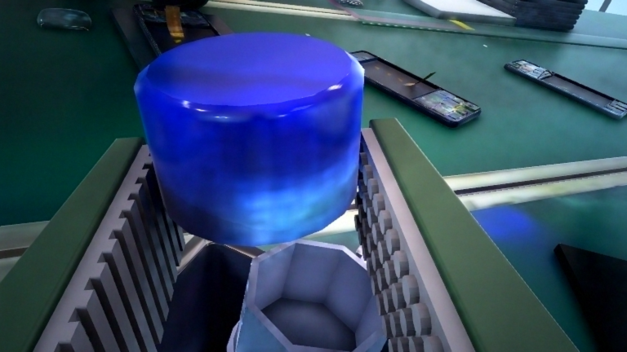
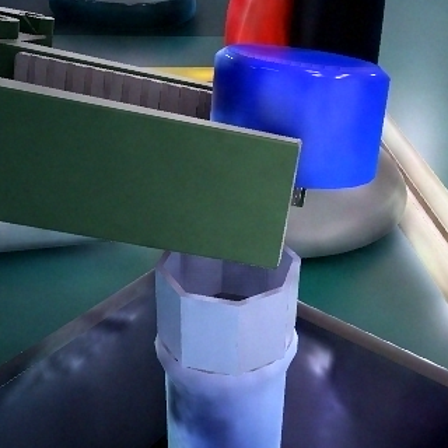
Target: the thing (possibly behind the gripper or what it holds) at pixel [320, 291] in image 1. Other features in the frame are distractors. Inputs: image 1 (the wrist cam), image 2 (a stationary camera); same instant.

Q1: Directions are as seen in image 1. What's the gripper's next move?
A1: Tilt the grasped cap's tail end 13° right, pivoting on its bottom. Shift the grasped cap 16 mm right and 7 mm towards the camera. Then slide it straight on.
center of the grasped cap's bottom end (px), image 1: (261, 179)
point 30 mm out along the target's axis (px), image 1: (367, 159)
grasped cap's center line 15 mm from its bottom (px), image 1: (254, 102)
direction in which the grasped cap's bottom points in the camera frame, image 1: [0.01, 0.82, 0.57]
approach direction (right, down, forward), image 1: [-0.22, 0.80, 0.55]
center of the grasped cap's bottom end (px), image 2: (292, 163)
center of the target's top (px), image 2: (229, 262)
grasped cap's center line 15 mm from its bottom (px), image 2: (300, 90)
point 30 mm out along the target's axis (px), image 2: (232, 125)
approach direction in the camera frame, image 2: [-0.11, 0.84, 0.54]
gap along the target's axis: 17 mm
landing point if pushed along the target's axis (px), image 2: (287, 232)
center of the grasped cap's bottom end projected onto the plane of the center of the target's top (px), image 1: (248, 246)
